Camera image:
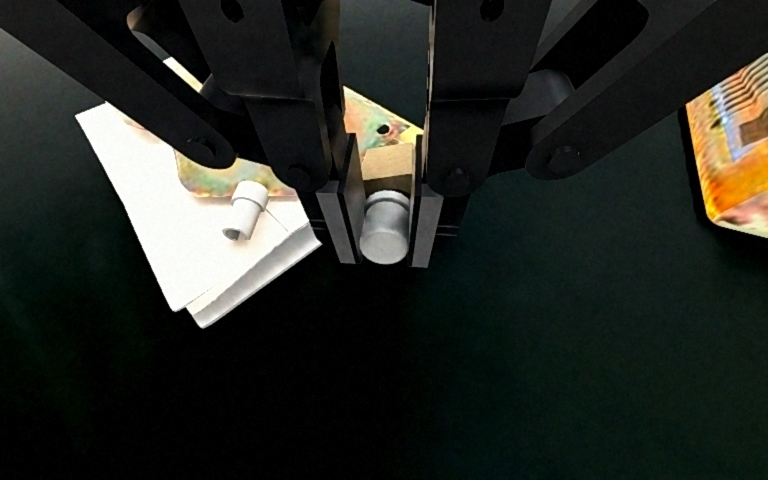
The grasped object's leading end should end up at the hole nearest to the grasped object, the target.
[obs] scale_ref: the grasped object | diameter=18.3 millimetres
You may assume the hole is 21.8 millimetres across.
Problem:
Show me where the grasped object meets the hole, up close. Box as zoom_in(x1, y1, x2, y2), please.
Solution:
zoom_in(340, 140, 450, 250)
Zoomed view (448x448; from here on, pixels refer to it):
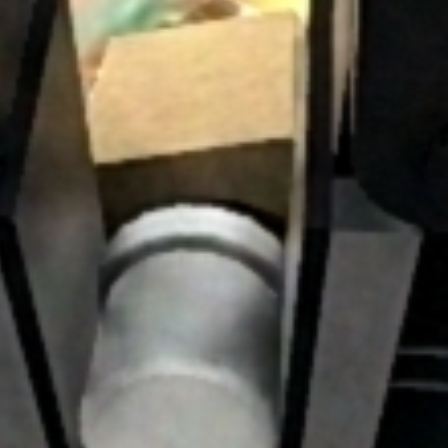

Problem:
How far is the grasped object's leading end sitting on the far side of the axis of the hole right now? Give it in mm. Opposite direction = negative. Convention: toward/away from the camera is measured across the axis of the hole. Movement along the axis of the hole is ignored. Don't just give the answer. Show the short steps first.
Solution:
Leading end at (196,293), hole at (214,304)
Gap along the axis ≈ 2.9 mm
Pushed straight in, it lands at (198,275)
Its miss has a component of 27.6 px nearer to the camera
Scale that way ≈ 9.14 px/mm
Offset = 27.6 / 9.14 = 3.0 mm
So: -3.0

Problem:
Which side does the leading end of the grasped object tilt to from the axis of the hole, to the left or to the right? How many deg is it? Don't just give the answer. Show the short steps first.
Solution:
Leading end at (196,293)
10 mm back along its center line: (187,366)
If it were straight, that would be at (188,365)
The difference has a component of 1.0 px to the left
At about 12.34 px/mm, that's 1.0 / 12.34 = 0.1 mm
Its back end leans asin(0.1 / 10) = 1° that way, so its leading end points to the right
So: 1 degree right

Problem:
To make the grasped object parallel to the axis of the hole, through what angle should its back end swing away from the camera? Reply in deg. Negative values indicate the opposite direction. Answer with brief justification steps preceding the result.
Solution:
If it were straight, the grasped object would be seen about 35° from end-on
It's seen about 36° from end-on
Its back end leans 36 - 35 = 1° further from the camera, so its leading end points nearer to the camera
So: -1

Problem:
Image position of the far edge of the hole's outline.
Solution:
(204,396)

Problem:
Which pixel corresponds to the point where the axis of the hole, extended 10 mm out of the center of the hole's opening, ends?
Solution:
(208,373)

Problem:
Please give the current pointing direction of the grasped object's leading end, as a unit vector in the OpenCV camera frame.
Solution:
[0.09, -0.66, 0.75]

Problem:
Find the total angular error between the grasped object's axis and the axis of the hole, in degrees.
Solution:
1
